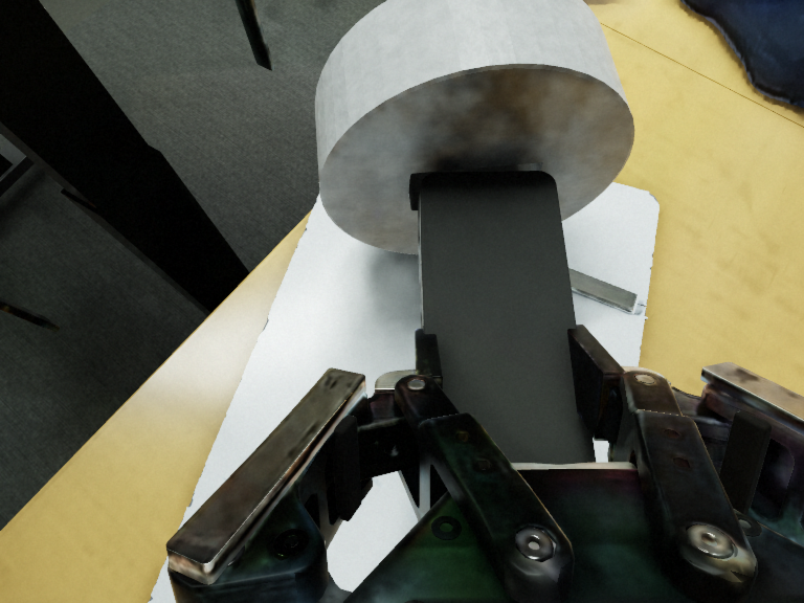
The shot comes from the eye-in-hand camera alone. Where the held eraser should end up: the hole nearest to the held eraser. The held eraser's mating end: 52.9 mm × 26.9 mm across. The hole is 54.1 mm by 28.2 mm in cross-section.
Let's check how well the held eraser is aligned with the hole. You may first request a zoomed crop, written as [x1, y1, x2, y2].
[210, 70, 690, 550]
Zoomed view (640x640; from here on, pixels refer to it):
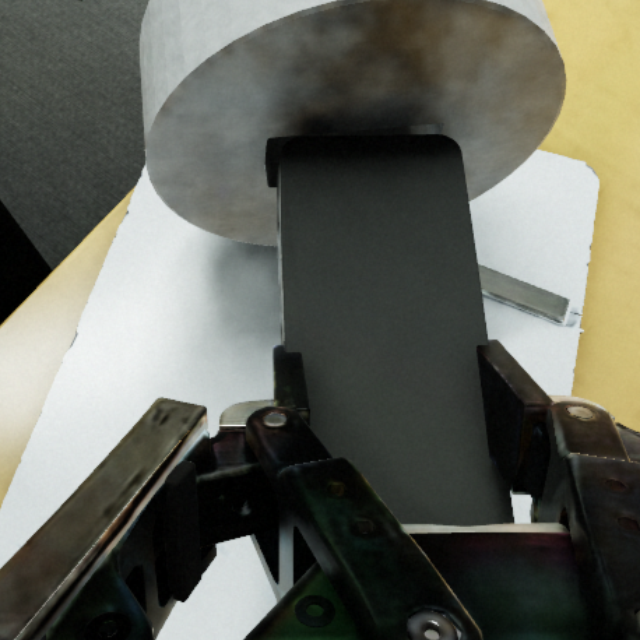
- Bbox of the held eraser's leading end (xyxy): [284, 131, 451, 181]
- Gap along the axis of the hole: 4.7 mm
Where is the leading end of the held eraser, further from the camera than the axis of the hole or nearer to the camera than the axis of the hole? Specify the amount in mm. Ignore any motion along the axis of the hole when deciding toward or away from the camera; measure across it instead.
5.5 mm nearer
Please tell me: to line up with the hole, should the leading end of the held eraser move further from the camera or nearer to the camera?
Further
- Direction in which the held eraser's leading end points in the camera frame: [-0.01, -0.94, 0.33]
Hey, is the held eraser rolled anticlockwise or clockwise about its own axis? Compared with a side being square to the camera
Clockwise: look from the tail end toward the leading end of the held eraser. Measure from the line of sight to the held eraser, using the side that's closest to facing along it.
Clockwise
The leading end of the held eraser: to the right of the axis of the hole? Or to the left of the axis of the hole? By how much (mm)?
3.8 mm right
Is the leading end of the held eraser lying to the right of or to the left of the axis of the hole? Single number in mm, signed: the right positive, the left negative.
3.8
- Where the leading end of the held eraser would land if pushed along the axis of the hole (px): (360,145)
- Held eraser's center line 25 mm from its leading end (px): (368,232)
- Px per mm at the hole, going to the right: 3.2
